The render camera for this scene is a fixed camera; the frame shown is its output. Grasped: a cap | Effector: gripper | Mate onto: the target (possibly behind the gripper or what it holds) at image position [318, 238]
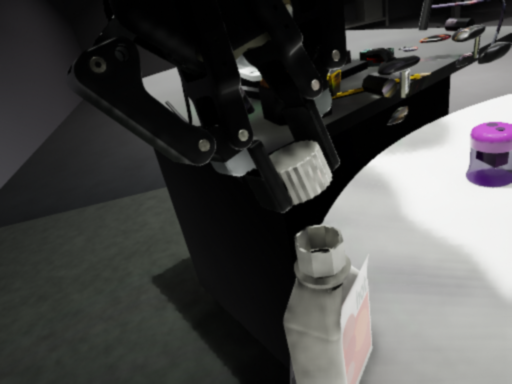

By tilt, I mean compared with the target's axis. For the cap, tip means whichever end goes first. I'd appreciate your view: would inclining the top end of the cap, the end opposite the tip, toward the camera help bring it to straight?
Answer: Yes
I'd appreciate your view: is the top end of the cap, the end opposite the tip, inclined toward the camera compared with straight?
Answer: No
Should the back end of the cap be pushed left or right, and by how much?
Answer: Right, 15°
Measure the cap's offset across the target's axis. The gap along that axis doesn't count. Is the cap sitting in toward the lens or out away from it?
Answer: out
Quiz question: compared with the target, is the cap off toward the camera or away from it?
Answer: Away from it
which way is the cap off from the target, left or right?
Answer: left
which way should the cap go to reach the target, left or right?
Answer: right
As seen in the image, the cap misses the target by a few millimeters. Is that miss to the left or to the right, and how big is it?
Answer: To the left, 4.6 mm
